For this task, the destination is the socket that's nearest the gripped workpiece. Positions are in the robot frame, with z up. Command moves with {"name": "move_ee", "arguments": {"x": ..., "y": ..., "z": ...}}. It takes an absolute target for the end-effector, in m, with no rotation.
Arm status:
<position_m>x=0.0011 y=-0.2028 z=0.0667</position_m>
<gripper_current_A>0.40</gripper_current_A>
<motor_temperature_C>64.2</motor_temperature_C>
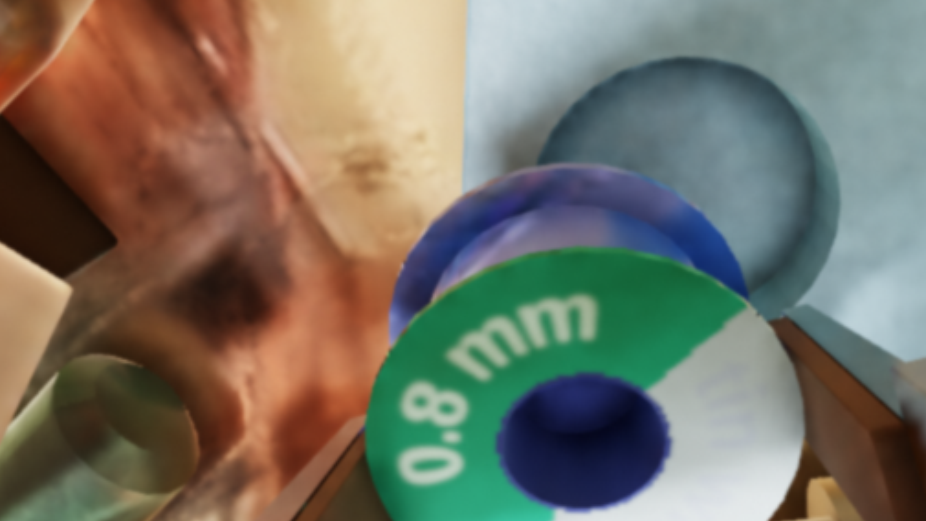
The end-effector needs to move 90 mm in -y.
{"name": "move_ee", "arguments": {"x": 0.0011, "y": -0.2928, "z": 0.0667}}

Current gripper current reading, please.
0.40 A
